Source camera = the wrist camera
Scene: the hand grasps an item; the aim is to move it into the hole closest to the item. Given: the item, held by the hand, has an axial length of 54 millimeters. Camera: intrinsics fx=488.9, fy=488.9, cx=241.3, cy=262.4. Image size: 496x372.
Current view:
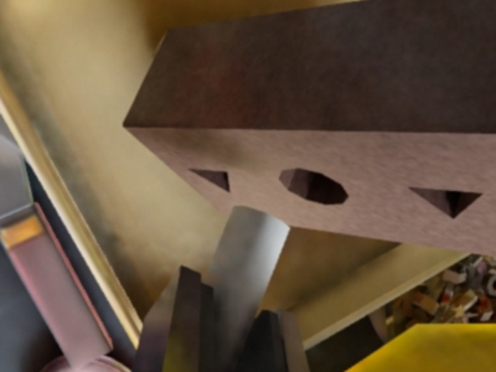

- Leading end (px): (261, 218)
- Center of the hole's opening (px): (312, 187)
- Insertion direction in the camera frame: [0.36, -0.91, 0.22]
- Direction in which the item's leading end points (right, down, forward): [0.37, -0.92, 0.13]
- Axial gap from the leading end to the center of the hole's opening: 10.6 mm
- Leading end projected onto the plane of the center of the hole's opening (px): (279, 172)
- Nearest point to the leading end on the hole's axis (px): (295, 233)
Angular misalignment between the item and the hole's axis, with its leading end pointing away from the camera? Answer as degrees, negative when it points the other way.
-5
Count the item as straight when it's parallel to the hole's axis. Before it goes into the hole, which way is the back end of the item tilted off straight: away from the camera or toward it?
The back end is tilted 5° away from the camera.
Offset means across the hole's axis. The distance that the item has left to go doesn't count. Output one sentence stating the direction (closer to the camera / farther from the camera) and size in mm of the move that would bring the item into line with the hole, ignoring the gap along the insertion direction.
Move it 1.2 mm farther from the camera.
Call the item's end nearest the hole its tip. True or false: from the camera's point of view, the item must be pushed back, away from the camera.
True
